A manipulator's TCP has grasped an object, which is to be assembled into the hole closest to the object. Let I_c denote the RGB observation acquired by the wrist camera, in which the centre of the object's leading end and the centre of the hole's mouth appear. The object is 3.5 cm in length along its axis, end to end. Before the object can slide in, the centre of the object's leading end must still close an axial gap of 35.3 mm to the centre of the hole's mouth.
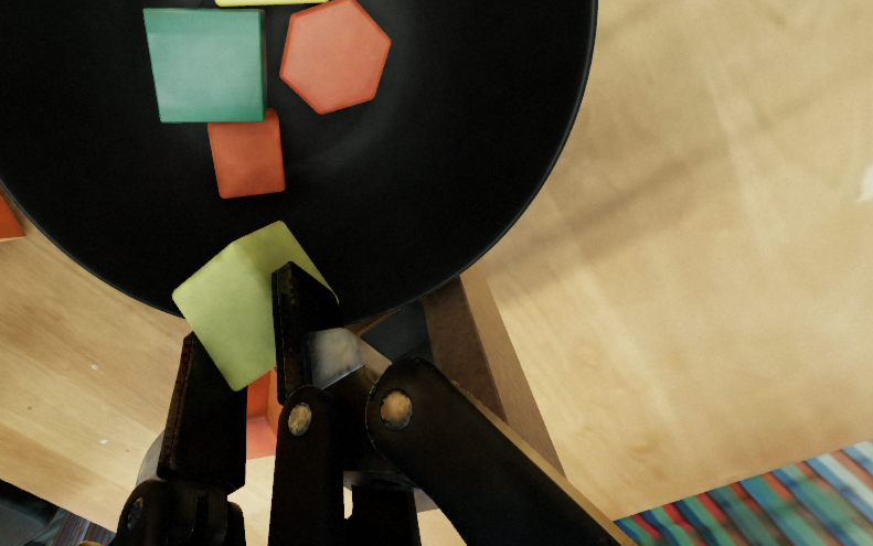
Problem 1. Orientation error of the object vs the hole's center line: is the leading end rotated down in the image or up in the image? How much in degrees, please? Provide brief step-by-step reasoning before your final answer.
Leading end at (292, 345)
30 mm back along its center line: (236, 266)
If it were straight, that would be at (219, 289)
The difference has a component of 26.3 px up in the image
At about 3.46 px/mm, that's 26.3 / 3.46 = 7.6 mm
Its back end leans asin(7.6 / 30) = 15° that way, so its leading end points down in the image
Answer: Down, 15°
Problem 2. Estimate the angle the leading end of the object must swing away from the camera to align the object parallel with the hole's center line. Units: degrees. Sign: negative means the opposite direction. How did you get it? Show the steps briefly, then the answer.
If it were straight, the object would be seen about 58° from end-on
It's seen about 82° from end-on
Its back end leans 82 - 58 = 24° away from the camera, so its leading end points toward the camera
Answer: 24
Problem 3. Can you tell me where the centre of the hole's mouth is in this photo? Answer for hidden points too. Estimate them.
(392, 350)
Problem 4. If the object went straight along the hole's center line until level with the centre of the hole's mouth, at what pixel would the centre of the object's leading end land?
(362, 399)
